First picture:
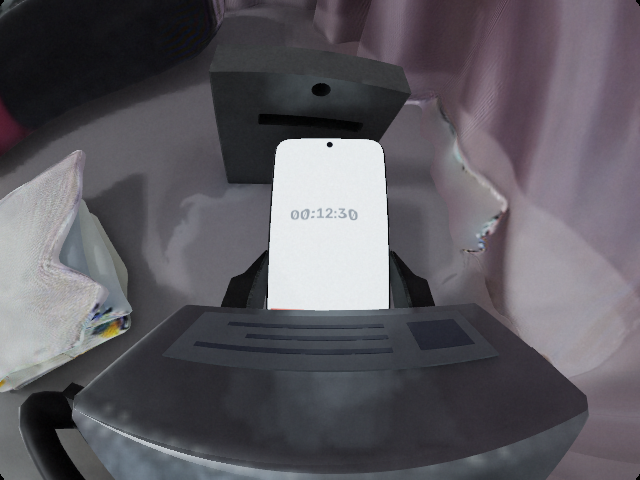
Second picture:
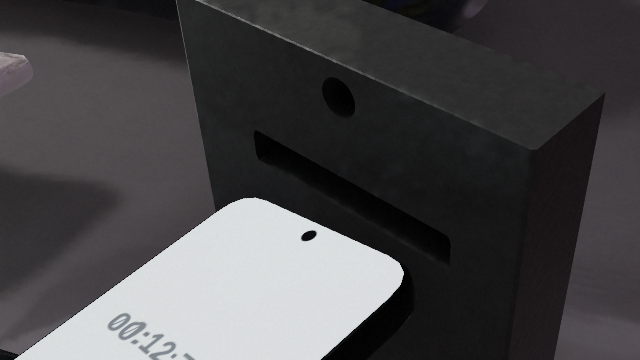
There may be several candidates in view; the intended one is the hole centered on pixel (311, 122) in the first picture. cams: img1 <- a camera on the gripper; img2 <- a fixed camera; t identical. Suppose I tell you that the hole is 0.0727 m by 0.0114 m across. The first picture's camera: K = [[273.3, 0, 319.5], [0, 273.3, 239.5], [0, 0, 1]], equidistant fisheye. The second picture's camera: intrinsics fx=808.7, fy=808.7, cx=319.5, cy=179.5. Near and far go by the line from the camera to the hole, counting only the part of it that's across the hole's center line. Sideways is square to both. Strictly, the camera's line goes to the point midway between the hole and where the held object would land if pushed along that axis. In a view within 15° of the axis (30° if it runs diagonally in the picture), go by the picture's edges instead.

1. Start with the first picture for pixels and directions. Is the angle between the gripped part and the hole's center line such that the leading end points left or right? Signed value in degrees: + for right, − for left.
4
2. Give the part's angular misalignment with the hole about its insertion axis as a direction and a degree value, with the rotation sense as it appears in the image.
anticlockwise 14 deg
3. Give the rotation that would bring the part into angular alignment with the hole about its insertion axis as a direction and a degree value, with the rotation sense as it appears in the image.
clockwise 14 deg
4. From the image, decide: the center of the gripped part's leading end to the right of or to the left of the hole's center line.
Right
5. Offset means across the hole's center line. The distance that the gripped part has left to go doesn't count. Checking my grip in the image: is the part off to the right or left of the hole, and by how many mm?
Right, 11.4 mm
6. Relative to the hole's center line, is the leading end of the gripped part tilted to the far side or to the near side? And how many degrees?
Near side, 5 deg
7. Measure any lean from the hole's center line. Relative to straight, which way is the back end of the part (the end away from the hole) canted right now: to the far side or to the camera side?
Far side
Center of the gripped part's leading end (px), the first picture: [329, 140]
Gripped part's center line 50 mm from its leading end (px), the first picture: [329, 213]
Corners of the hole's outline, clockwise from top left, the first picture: [258, 113], [364, 123], [359, 132], [257, 124]
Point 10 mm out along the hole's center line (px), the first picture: [311, 133]
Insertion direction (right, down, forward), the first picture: [-0.05, -0.96, 0.27]
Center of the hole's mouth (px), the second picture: [343, 193]
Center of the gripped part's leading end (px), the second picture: [331, 236]
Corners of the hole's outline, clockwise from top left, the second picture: [252, 128], [451, 237], [449, 270], [256, 158]
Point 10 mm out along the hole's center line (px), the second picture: [318, 212]
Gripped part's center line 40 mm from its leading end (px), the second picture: [209, 335]
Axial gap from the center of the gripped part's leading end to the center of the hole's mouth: 16.4 mm
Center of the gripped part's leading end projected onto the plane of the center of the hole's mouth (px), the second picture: [373, 204]
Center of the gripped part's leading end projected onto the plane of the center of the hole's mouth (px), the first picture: [328, 121]
